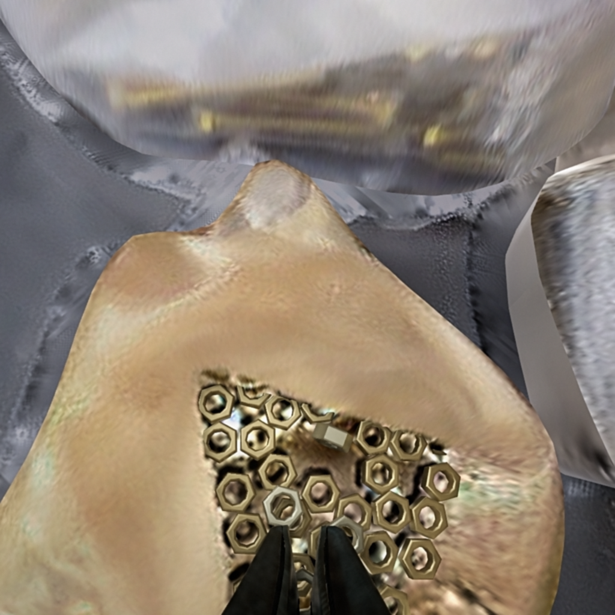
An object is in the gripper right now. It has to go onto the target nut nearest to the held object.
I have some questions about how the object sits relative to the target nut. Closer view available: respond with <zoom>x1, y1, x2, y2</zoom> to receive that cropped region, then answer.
<zoom>240, 515, 340, 615</zoom>
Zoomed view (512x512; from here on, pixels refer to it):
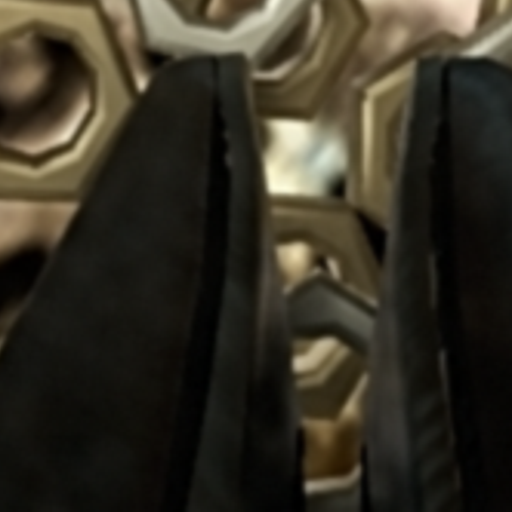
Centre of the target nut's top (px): (291, 309)
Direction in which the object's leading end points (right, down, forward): [0.00, 0.43, 0.91]
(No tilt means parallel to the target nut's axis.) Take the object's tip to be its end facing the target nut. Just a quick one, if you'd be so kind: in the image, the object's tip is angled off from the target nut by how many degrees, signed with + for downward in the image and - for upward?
+5°
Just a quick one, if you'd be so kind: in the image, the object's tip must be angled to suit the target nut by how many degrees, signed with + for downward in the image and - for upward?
-5°
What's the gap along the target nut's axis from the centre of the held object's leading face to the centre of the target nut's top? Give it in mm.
Can't tell exactly from nearly end-on: roughly 3 to 16 mm. A side view would settle it.
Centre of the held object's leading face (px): (320, 405)
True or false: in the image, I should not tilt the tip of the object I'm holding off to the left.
False
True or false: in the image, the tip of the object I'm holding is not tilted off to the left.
True
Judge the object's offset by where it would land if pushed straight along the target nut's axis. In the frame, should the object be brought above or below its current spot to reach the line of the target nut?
Above
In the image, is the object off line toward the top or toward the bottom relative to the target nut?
Toward the bottom
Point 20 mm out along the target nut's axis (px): (361, 401)
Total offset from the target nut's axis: 1.8 mm
